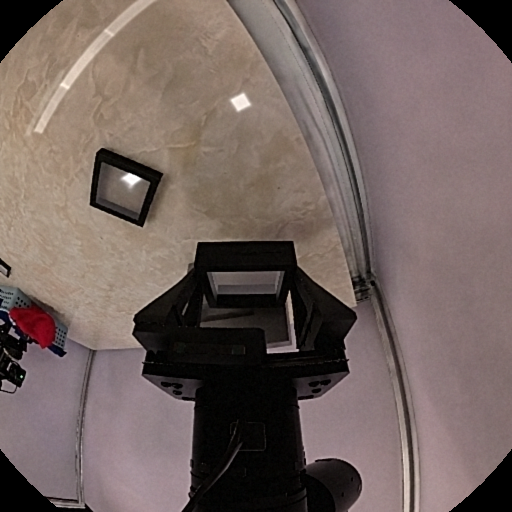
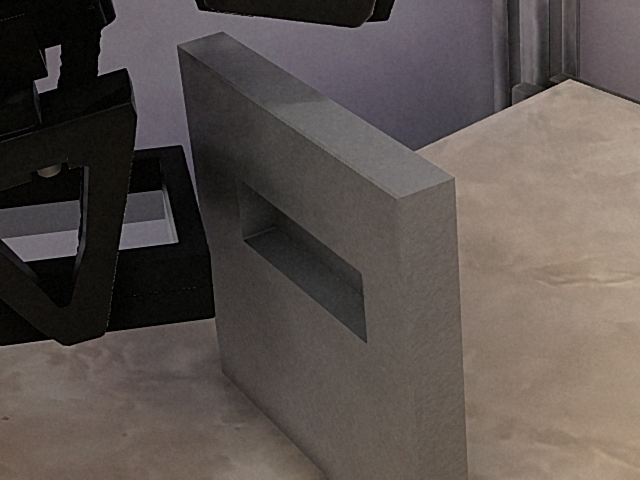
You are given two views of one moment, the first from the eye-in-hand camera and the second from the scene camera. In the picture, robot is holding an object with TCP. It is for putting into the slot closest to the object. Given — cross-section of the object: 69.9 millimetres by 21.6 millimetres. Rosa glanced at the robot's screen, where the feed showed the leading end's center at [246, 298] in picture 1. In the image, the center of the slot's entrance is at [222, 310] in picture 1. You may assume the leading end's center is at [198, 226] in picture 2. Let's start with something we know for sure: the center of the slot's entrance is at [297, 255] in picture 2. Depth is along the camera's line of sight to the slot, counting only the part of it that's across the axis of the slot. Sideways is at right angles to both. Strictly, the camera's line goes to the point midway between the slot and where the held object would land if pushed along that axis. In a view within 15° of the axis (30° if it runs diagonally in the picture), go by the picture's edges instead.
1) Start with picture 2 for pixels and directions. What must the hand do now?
Swing the object's back end 13 degrees down in the image and 16 degrees closer to the camera, pivoting on its leading end. Shift the object 17.7 mm down in the image and 28.0 mm closer to the camera. Then slide it straight in.
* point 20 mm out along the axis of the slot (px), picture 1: [213, 301]
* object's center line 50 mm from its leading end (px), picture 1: [245, 268]
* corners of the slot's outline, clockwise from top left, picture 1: [195, 305], [253, 294], [254, 314], [192, 323]
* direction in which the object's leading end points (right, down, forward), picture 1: [-0.02, 0.61, 0.79]
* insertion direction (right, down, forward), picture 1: [0.32, 0.60, 0.73]
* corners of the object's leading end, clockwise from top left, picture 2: [182, 143], [210, 251], [216, 319], [187, 204]
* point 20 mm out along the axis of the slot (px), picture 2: [235, 278]
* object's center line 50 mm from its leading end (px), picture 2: [27, 247]
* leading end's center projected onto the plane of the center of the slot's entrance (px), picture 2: [242, 210]
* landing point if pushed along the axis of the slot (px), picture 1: [251, 305]
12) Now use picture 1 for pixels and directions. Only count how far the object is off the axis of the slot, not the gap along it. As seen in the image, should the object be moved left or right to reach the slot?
Left
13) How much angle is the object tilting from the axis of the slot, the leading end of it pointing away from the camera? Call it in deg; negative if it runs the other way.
15
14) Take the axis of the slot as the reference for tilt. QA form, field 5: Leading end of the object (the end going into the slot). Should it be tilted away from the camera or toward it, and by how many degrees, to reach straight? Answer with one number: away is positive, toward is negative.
-15°
